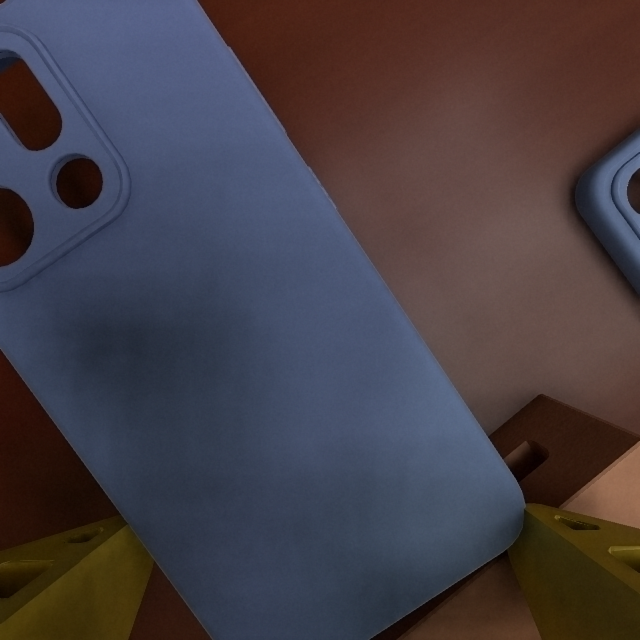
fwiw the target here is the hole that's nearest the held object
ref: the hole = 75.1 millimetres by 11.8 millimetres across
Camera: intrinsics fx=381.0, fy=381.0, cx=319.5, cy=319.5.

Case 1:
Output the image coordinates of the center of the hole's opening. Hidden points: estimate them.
[441, 526]

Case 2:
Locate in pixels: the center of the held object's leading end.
[399, 604]

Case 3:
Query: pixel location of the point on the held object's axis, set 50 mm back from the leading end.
[273, 423]

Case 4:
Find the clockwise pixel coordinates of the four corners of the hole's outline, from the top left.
[341, 592], [529, 437], [554, 453], [345, 624]

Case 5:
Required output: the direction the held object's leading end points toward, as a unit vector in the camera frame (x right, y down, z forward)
[0.56, 0.83, 0.05]

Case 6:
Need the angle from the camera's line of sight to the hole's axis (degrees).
54°

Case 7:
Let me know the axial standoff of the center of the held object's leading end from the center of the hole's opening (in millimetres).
10.7 mm

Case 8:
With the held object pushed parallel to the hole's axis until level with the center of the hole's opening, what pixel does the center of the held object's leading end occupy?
[429, 638]

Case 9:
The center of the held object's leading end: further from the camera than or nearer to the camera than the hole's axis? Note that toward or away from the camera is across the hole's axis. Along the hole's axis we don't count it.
Nearer

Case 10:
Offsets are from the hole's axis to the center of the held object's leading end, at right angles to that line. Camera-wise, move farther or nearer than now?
Farther

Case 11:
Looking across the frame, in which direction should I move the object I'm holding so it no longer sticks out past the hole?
To the right.

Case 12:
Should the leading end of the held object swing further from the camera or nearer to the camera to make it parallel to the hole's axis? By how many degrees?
0°

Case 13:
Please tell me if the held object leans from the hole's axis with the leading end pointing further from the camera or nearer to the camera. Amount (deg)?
0°
